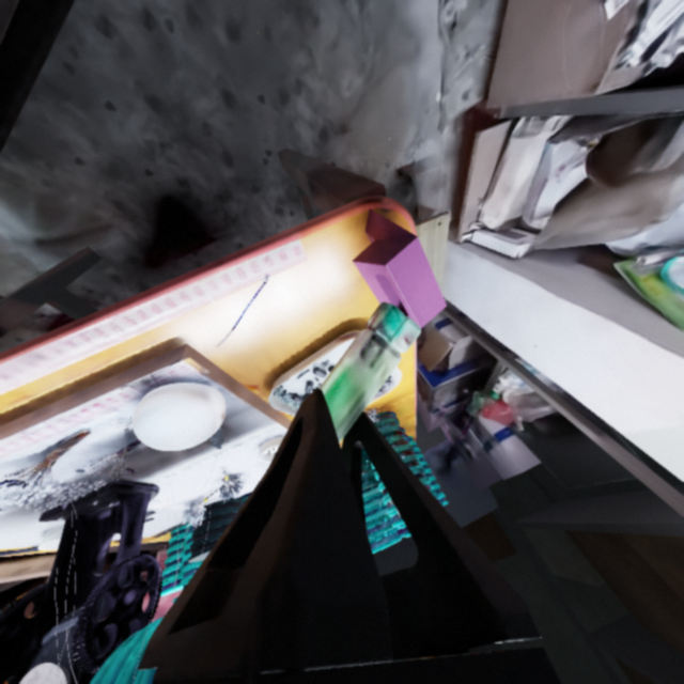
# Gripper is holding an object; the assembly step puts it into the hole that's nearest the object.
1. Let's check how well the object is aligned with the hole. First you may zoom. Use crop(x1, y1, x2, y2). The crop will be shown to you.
crop(220, 200, 480, 460)
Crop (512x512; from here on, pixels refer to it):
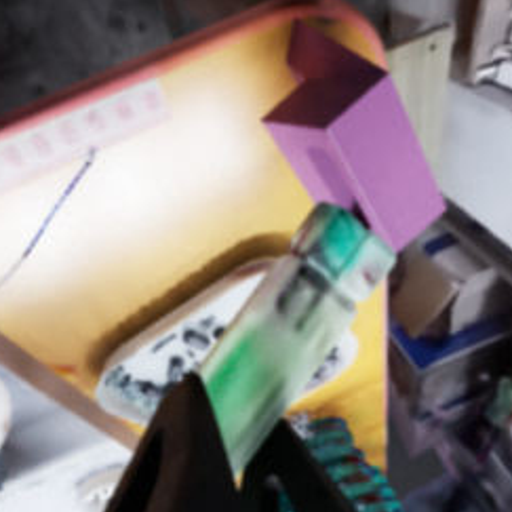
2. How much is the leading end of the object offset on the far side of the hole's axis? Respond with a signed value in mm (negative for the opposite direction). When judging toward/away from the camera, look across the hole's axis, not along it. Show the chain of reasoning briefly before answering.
Leading end at [363, 226], hole at [338, 189]
Gap along the axis ≈ 5.5 mm
Pushed straight in, it lands at [379, 212]
Its miss has a component of 15.2 px toward the camera
Scale that way ≈ 1.23 px/mm
Offset = 15.2 / 1.23 = 12.4 mm
=> -12.4
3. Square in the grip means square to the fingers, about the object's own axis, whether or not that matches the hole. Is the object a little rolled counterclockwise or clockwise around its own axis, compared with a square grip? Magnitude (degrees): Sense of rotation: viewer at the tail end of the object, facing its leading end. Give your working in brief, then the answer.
Across its leading end, its midline runs from [334, 198] to [390, 251]
Square in the fingers, that would run from [331, 197] to [393, 252]
So it's rolled about 7° clockwise
=> 7° clockwise
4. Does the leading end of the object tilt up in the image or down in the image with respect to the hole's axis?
up
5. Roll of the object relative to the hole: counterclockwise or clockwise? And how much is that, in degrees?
2° counterclockwise
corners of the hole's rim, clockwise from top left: [301, 144], [328, 150], [375, 233], [346, 220]
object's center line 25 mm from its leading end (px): [307, 303]
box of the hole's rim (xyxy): [301, 144, 375, 233]
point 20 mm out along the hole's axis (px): [287, 234]
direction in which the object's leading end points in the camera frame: [0.58, -0.81, -0.06]
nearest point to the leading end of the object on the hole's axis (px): [324, 202]
